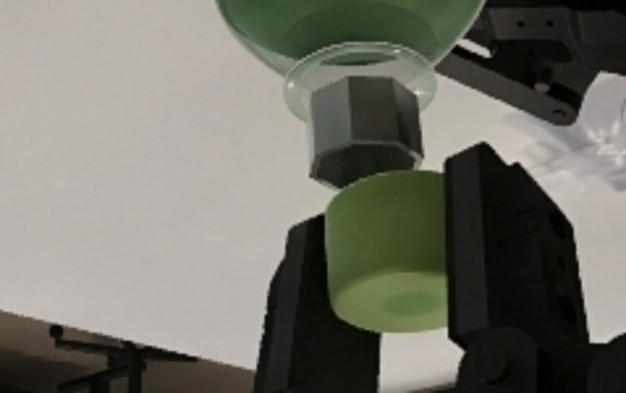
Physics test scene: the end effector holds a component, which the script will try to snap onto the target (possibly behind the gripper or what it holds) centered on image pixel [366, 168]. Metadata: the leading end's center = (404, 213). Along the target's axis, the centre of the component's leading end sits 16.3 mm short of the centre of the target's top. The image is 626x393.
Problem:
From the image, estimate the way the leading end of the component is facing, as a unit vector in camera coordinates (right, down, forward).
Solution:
[-0.04, -0.86, 0.50]
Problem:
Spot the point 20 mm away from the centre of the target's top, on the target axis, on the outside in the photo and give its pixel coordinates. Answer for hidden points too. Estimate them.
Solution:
(372, 259)
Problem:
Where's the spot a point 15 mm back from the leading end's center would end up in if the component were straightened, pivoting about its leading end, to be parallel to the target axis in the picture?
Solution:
(411, 291)
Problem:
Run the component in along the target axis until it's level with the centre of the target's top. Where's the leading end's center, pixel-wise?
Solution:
(397, 135)
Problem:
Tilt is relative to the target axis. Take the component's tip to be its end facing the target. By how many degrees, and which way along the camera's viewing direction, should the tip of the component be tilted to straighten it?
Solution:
5° toward the camera
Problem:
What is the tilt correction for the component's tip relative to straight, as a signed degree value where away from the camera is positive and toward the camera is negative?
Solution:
-5°
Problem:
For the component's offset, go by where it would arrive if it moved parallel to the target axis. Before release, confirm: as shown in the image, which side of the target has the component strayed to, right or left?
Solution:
Right
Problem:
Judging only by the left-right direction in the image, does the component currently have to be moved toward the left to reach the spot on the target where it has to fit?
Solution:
Yes
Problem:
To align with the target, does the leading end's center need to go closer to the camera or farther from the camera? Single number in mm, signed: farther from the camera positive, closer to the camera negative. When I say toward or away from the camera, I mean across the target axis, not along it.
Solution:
12.0
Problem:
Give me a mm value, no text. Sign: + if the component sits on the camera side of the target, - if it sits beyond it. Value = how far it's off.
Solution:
12.0
